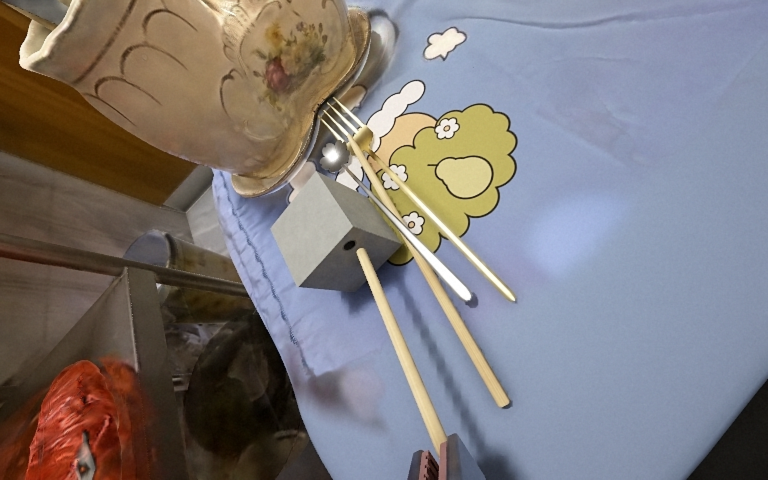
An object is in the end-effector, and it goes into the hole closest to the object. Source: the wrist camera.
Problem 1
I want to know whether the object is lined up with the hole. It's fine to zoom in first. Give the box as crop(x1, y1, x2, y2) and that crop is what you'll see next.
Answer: crop(320, 220, 420, 320)
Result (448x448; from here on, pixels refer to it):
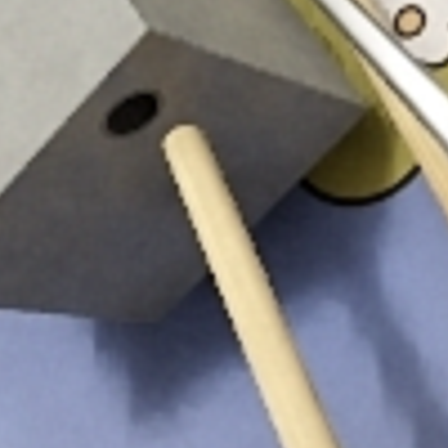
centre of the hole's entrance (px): (132, 114)
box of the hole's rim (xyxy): [106, 93, 158, 134]
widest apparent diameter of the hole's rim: 58 px
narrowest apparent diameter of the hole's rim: 32 px
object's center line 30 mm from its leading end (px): (265, 337)
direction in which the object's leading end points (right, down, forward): [-0.37, -0.76, 0.53]
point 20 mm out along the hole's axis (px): (208, 235)
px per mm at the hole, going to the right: 8.1
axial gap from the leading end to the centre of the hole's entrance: 0.003 m
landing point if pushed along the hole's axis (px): (170, 117)
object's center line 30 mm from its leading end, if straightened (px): (300, 320)
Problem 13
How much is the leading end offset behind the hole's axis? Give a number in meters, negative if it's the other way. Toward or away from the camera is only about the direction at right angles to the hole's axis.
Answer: 0.005
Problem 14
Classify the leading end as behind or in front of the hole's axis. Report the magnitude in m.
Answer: behind, 0.005 m
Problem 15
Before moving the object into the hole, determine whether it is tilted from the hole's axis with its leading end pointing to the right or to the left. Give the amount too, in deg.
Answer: right, 9°
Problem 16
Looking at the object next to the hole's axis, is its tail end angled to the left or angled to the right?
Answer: left
